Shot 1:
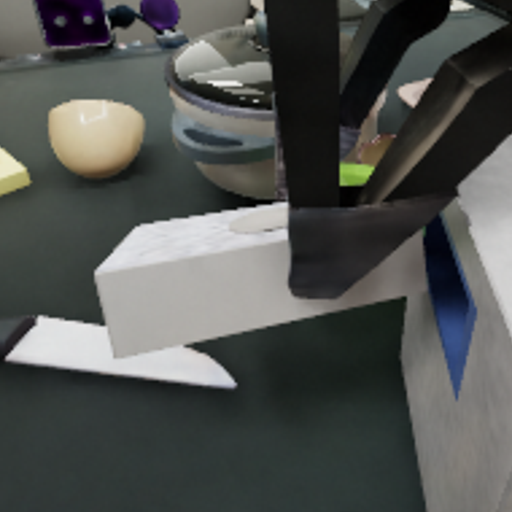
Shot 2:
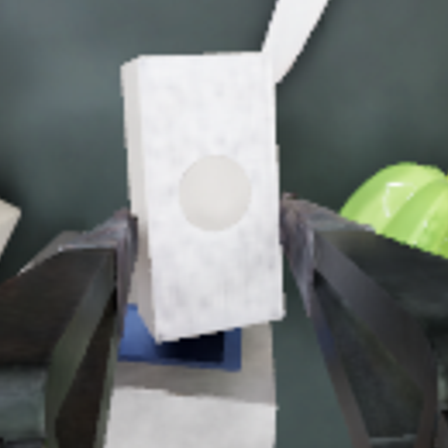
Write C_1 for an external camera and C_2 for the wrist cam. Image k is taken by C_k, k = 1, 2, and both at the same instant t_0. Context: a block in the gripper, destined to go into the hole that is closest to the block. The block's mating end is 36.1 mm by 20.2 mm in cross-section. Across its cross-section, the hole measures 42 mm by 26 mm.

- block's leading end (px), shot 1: (407,232)
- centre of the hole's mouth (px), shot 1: (441,274)
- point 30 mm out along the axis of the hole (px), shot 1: (322,283)
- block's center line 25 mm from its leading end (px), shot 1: (318,249)
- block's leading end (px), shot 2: (209,317)
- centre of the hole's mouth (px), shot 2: (150,331)
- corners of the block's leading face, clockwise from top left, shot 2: (138,315), (254,295), (284,318), (155,343)
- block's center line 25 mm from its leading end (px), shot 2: (204,228)
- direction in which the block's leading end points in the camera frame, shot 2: [0.06, 1.00, 0.08]
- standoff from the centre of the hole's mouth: 6.1 mm
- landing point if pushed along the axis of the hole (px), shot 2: (208,337)
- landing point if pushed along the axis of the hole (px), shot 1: (429,231)
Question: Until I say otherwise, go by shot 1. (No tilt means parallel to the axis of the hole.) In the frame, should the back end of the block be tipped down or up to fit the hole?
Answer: up
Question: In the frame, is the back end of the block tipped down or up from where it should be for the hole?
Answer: down
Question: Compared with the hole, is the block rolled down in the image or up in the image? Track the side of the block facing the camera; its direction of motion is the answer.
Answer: up
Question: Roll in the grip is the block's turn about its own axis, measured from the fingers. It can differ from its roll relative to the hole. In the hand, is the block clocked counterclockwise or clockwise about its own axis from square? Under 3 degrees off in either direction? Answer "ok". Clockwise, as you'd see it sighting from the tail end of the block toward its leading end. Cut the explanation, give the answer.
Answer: counterclockwise
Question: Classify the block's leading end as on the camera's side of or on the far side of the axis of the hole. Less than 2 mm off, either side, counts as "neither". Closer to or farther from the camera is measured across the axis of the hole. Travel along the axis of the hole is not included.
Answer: far side
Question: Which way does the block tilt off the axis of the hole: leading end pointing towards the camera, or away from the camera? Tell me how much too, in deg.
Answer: away, 1 degree
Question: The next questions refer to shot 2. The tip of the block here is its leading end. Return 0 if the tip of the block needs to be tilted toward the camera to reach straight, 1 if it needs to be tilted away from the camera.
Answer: 1
